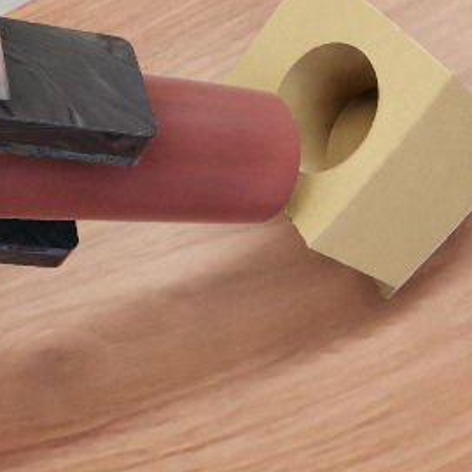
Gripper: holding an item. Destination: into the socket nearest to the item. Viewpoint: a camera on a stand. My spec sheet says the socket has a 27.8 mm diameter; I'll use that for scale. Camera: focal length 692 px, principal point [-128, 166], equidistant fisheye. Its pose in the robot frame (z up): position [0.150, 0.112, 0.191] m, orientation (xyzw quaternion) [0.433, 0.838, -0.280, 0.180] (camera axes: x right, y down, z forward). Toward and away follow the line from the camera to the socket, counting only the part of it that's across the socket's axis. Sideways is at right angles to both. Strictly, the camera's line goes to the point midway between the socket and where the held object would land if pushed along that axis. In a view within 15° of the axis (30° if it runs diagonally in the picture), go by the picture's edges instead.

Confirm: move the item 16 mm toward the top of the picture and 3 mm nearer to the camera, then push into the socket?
Not yet. Tilt the item's rear end 17° toward the top of the picture, pivoting on its leading end. Then make that move, and slide it straight in.

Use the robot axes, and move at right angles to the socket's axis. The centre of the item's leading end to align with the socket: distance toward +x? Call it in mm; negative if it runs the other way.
-14

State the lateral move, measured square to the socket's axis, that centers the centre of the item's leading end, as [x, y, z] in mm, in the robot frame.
[-14.2, 3.5, 6.4]

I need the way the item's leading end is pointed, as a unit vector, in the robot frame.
[-0.50, 0.54, -0.68]

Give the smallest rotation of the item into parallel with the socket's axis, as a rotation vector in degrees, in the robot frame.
[-5, -14, -8]

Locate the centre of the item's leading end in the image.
[256, 156]

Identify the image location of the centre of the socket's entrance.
[322, 106]

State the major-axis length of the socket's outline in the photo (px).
136

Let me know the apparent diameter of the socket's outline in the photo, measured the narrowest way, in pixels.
100

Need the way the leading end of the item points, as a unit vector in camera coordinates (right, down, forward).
[0.99, 0.05, 0.16]

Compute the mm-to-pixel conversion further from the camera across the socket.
3.6

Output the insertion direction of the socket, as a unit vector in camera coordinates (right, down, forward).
[0.91, 0.30, 0.29]

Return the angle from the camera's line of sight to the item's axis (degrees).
49

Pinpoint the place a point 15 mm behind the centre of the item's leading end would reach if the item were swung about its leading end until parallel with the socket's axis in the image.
[208, 131]

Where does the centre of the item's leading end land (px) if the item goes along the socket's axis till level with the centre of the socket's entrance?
[276, 167]
